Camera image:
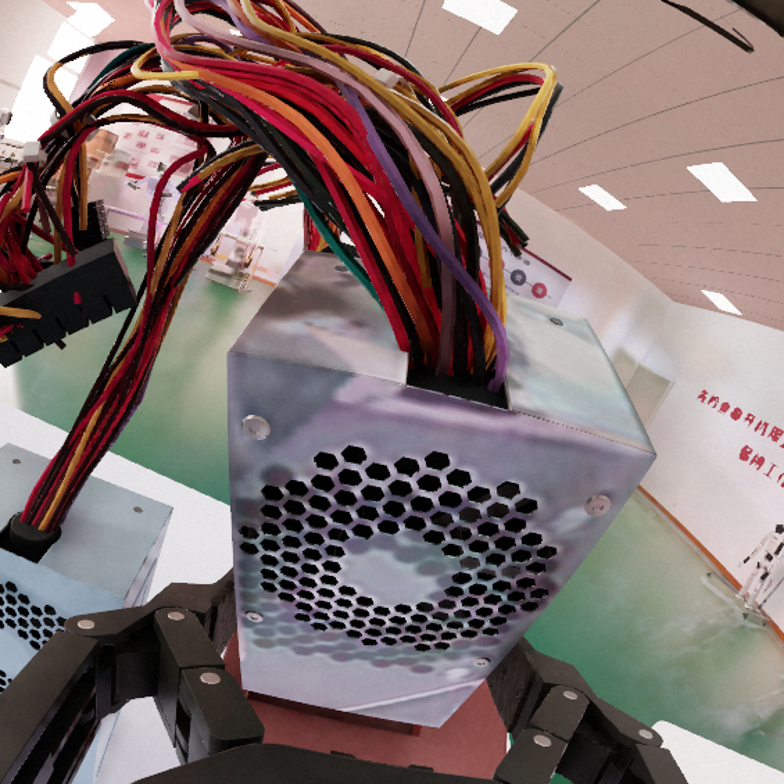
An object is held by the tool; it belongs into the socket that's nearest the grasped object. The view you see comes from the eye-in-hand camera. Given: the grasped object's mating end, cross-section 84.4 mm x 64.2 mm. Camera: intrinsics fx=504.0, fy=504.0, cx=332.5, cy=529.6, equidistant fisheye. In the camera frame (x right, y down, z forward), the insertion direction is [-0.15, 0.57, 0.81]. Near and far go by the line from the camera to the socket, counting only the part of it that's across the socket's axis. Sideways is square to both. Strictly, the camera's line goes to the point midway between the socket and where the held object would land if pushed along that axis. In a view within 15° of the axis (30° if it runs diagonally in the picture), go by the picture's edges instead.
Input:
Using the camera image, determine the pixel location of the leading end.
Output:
[353, 644]
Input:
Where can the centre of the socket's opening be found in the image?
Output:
[345, 657]
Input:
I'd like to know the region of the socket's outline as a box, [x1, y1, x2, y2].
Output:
[243, 580, 434, 737]
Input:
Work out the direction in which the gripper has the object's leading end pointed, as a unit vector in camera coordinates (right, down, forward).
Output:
[-0.12, 0.64, 0.76]
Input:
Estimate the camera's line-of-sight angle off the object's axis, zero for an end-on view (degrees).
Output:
29°
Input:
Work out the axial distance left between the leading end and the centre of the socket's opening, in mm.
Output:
26.7 mm
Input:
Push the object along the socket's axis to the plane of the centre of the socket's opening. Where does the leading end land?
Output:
[343, 665]
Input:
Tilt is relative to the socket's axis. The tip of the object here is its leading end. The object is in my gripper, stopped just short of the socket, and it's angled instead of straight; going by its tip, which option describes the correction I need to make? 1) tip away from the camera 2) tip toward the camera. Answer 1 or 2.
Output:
1
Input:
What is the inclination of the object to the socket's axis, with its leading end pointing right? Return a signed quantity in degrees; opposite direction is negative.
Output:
4
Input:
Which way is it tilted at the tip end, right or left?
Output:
right
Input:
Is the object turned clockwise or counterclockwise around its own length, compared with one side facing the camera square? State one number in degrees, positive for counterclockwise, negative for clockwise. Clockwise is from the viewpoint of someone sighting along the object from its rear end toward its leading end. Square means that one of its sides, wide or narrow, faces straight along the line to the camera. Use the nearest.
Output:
8
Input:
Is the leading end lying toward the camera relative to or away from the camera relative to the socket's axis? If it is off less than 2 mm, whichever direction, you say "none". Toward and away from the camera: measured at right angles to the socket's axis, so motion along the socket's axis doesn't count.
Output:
toward
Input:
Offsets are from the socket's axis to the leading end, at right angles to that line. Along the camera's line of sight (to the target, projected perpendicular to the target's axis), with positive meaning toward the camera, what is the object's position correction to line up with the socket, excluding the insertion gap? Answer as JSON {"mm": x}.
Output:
{"mm": -4.3}
